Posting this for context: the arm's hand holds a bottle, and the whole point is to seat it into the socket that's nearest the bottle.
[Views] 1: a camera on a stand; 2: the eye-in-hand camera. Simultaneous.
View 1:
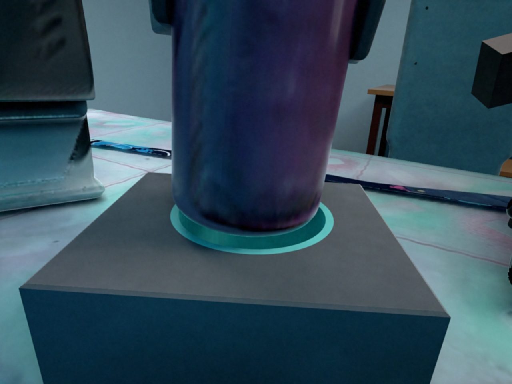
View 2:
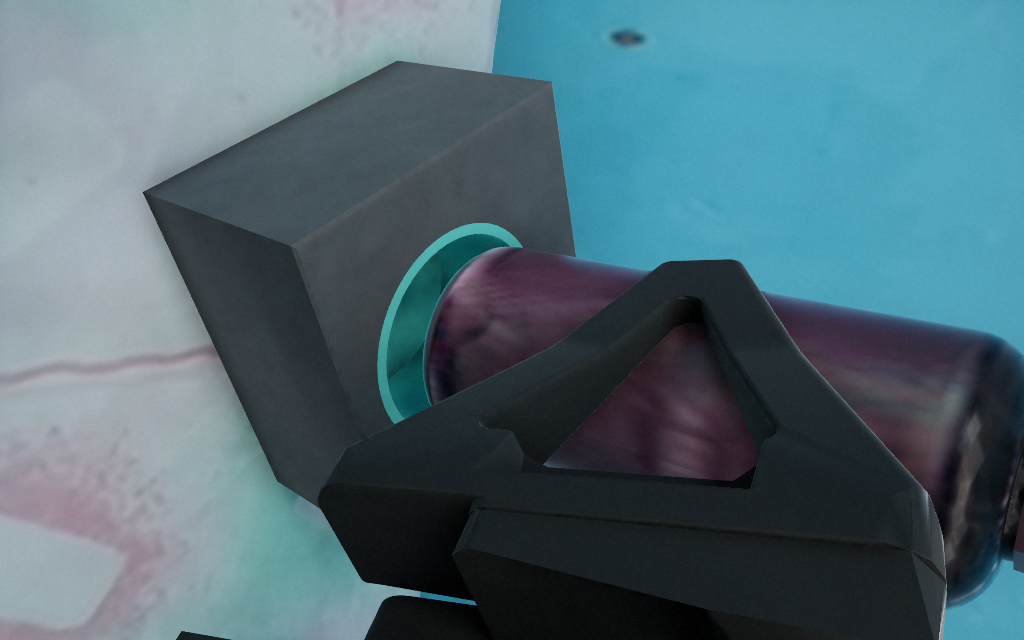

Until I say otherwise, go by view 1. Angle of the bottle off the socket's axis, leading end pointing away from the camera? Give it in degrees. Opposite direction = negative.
3

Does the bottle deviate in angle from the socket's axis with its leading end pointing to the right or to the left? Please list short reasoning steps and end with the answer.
Leading end at (245,203)
50 mm back along its center line: (263,23)
If it were straight, that would be at (251,22)
The difference has a component of 12.6 px to the right
At about 4.02 px/mm, that's 12.6 / 4.02 = 3.1 mm
Its tail end leans asin(3.1 / 50) = 4° that way, so its leading end points to the left
So: left

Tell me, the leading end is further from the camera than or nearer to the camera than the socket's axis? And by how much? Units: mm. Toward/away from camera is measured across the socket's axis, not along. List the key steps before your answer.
View 1: leading end at (245,203), socket at (252,211)
View 2: leading end at (483,341), socket at (463,334)
Let g be the gap along the axis, d the offset away from view 1's camera, and s the offset to the right in view 1
s ≈ -2.4 mm
In view 1 it looks 2.2 mm out along the axis: 0.91 g + 0.42 d + 0.01 s = 2.2
In view 2 it looks -0.2 mm across the axis (down is positive): 0.78 d - 0.62 s = -0.2
Solving: g = 3.4 mm, d = -2.2 mm
So: 2.2 mm nearer

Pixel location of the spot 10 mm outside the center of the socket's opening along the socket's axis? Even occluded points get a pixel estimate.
(253,181)

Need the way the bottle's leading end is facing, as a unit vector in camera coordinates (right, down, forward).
[-0.10, 0.90, 0.42]

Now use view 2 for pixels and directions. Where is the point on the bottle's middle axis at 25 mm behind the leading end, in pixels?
(576,366)

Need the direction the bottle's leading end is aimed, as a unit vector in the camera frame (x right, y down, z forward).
[-0.78, -0.19, 0.59]

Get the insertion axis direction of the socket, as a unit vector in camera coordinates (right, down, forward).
[-0.76, -0.27, 0.59]

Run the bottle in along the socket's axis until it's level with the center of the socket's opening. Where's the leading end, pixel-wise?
(472,337)

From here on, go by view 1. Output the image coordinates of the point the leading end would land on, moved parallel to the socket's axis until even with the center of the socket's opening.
(244,213)

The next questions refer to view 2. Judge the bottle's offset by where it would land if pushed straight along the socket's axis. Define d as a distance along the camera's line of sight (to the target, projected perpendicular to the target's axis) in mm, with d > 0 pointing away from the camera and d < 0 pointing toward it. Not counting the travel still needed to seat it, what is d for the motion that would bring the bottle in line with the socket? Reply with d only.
-3.1
